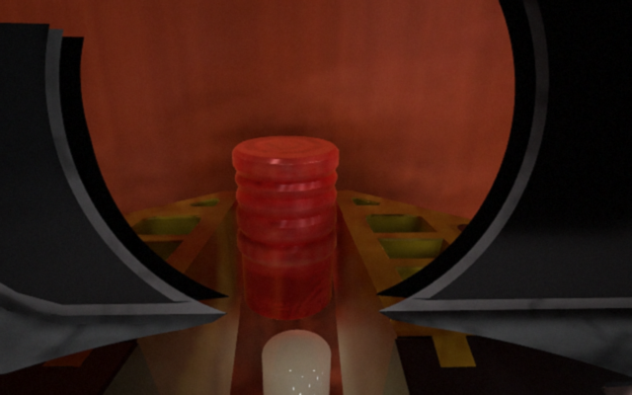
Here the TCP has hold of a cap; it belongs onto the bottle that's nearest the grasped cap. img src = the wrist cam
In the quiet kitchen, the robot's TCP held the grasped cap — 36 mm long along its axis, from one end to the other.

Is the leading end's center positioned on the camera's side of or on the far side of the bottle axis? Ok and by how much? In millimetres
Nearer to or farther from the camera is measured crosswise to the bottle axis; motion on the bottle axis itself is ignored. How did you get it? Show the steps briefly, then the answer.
Leading end at (288, 295), bottle at (296, 352)
Gap along the axis ≈ 21.0 mm
Pushed straight on, it lands at (288, 361)
Its miss has a component of 8.3 px towards the camera
Scale that way ≈ 2.86 px/mm
Offset = 8.3 / 2.86 = 2.9 mm
Answer: Camera's side, 2.9 mm
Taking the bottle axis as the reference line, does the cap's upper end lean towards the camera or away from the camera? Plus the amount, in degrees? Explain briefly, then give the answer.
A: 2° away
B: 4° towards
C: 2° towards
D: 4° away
If it were straight, the cap would be seen about 53° from end-on
It's seen about 57° from end-on
Its upper end leans 57 - 53 = 4° away from the camera, so its leading end points towards the camera
Answer: D
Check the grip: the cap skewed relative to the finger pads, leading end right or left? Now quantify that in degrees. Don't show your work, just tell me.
0°
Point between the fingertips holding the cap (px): (288, 210)
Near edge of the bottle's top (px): (296, 381)
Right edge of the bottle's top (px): (331, 352)
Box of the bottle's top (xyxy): [261, 328, 331, 380]
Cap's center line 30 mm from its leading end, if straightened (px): (288, 178)
